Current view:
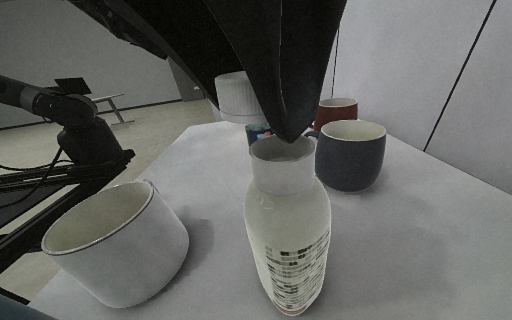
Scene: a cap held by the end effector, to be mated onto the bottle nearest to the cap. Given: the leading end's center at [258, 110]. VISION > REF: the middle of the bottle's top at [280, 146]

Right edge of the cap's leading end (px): [295, 107]
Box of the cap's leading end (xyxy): [221, 100, 296, 124]
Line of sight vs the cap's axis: 74 degrees
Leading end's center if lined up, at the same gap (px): [278, 113]
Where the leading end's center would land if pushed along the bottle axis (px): [262, 139]

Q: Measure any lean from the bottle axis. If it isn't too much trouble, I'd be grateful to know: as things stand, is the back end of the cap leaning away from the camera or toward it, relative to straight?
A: Toward

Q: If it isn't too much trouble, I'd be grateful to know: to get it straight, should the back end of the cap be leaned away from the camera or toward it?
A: Away

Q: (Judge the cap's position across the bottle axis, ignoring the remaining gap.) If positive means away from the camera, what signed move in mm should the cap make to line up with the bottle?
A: -11 mm

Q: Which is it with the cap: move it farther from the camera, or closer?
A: Move it closer to the camera, 11 mm.

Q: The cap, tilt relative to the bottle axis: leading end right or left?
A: Left

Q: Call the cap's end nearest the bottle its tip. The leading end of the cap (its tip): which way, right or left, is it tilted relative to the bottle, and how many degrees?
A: Left, 4°
